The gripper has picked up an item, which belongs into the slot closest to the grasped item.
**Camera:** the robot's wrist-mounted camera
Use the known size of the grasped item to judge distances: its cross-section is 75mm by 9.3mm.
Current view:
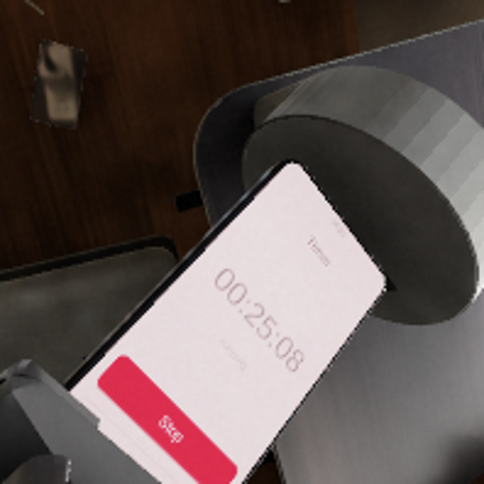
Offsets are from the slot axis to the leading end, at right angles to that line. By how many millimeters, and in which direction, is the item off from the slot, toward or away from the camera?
21.0 mm toward the camera
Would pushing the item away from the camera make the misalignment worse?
No
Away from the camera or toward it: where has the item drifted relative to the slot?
Toward it
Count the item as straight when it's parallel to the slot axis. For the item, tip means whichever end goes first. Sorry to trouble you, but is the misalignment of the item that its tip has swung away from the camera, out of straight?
Yes
